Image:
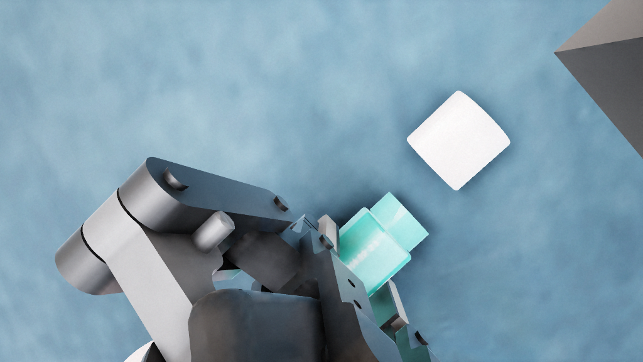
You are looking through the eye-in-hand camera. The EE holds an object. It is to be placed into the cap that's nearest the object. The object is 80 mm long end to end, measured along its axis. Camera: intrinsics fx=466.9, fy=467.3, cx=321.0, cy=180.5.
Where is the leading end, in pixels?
x=408, y=212

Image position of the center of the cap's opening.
x=430, y=164

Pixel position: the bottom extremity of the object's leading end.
x=429, y=233

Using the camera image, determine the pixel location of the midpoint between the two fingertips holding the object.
x=340, y=271

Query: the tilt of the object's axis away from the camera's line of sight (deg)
89 degrees

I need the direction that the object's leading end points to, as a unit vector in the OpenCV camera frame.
[0.72, -0.69, -0.08]

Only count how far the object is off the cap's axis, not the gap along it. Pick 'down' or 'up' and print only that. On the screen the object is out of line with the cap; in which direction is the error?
down

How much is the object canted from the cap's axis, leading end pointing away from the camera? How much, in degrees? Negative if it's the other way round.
9

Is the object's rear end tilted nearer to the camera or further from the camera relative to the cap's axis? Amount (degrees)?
nearer, 9 degrees

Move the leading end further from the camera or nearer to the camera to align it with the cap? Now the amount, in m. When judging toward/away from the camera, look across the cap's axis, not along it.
Hard to tell from this view: somewhere between 0.0230 m nearer and 0.0080 m further. A closer look or another angle would help.

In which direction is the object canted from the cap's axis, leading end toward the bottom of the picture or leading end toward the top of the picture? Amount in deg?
up, 1 degree

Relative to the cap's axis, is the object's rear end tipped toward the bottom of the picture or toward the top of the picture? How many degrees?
down, 1 degree
